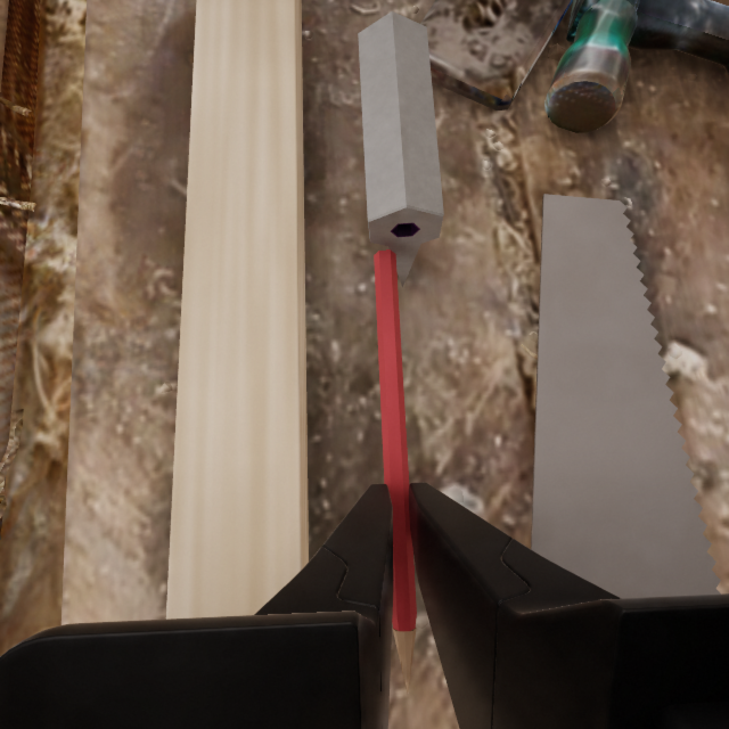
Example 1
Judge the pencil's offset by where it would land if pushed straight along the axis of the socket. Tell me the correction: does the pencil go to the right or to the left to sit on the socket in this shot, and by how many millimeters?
To the right, 6 millimeters
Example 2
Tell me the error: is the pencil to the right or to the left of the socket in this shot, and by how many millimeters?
To the left, 6 millimeters
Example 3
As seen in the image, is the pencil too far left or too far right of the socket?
Too far left
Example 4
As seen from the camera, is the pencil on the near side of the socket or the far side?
far
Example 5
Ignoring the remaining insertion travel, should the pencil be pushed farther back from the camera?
No.
